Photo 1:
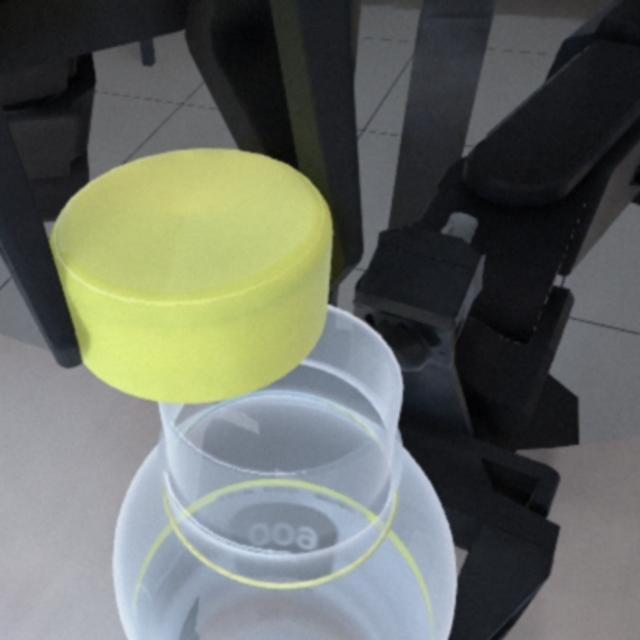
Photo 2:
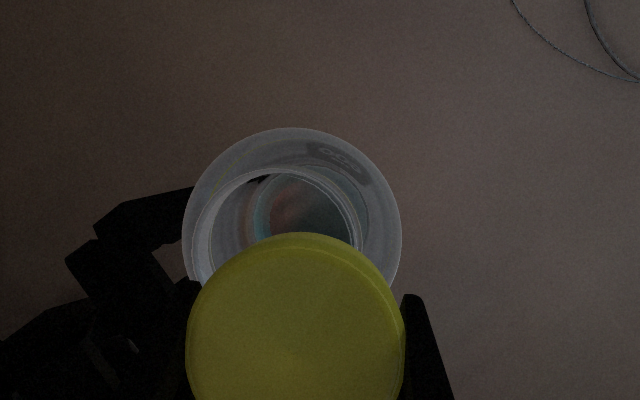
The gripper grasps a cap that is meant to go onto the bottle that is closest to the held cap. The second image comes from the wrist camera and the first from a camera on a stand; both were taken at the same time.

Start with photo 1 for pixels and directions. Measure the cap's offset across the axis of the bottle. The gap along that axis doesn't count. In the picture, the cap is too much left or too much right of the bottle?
Too much left

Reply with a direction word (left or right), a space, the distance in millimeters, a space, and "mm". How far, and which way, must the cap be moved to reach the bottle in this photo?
right 12.0 mm

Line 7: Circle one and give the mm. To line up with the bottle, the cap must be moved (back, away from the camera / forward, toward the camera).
Forward, toward the camera, 12.6 mm

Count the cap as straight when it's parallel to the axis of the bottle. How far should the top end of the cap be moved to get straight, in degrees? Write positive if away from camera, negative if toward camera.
-1.8°

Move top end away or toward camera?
toward
